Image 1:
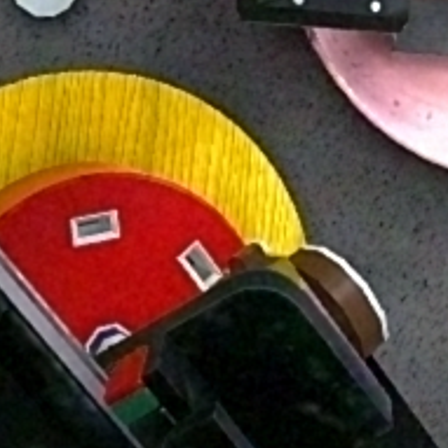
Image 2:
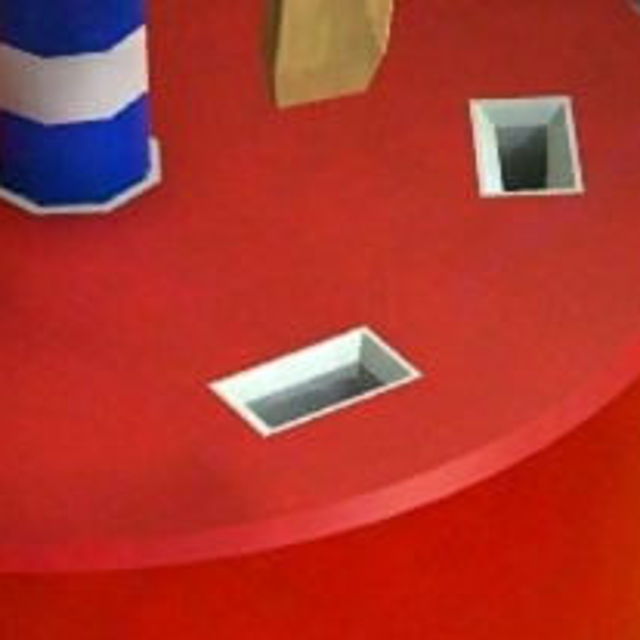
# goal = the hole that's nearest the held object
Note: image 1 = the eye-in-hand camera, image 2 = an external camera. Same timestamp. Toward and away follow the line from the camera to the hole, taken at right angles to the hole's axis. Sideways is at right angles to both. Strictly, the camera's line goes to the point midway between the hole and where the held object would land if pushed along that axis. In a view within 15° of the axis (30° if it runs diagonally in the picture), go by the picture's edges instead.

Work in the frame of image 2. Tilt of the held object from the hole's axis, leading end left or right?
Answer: Left
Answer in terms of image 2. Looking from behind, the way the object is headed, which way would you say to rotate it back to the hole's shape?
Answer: Counterclockwise.
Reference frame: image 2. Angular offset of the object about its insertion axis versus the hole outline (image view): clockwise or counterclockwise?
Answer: clockwise
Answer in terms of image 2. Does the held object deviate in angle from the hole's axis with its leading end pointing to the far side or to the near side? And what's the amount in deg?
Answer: Far side, 3°
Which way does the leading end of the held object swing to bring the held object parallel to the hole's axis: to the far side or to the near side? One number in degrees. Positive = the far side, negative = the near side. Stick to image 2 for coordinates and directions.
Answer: -3
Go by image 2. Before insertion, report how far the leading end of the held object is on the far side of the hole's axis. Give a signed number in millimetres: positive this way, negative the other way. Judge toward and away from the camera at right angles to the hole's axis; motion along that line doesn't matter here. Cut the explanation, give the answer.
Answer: 0.4
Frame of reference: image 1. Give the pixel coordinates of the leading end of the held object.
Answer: [229, 282]
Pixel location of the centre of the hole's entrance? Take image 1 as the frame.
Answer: [200, 266]
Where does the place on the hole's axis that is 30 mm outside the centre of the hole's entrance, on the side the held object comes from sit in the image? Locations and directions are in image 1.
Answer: [238, 287]
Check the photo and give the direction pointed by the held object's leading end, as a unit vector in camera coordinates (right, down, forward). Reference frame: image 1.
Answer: [-0.39, 0.19, 0.90]
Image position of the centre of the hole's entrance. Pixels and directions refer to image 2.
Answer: [315, 380]
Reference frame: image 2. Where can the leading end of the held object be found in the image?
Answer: [317, 97]
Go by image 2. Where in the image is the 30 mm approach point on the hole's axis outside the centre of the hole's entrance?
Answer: [308, 39]
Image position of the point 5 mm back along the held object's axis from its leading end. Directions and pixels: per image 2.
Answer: [324, 40]
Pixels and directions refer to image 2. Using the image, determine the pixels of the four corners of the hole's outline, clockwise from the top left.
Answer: [227, 387], [360, 337], [403, 373], [269, 425]
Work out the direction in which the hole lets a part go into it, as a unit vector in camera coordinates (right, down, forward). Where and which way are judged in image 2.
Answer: [0.04, 0.80, 0.60]
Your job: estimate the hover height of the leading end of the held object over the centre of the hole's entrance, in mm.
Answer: 24.8 mm
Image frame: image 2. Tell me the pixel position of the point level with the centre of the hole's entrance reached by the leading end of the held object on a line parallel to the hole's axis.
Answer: [322, 377]
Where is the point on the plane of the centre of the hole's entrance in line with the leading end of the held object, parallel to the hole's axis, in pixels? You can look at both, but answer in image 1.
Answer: [199, 264]
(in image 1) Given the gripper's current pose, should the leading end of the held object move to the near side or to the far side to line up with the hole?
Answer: Far side
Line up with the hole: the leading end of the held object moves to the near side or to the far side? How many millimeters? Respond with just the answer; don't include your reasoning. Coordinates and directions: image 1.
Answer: Far side, 0.7 mm
